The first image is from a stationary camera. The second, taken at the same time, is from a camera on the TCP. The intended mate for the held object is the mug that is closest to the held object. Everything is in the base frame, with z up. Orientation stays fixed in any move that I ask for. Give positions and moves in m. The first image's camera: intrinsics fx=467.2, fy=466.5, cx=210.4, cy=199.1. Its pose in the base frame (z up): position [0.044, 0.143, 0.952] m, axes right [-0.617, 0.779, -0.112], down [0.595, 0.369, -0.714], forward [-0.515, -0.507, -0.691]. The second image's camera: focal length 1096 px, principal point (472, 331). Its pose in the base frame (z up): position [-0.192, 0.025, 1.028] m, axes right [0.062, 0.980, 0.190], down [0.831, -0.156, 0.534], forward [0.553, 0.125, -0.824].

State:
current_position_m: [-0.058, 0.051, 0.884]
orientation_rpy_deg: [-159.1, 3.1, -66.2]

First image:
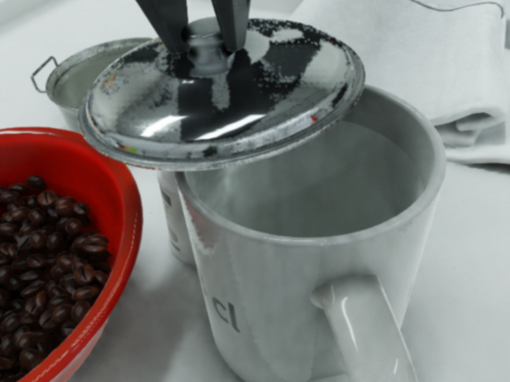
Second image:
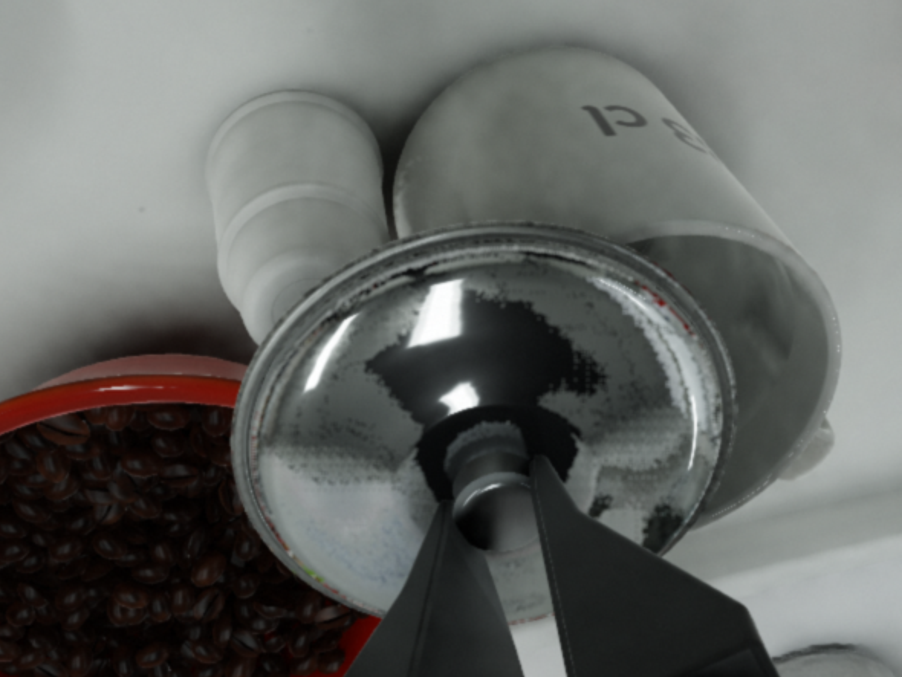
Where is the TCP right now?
[-0.058, 0.051, 0.884]
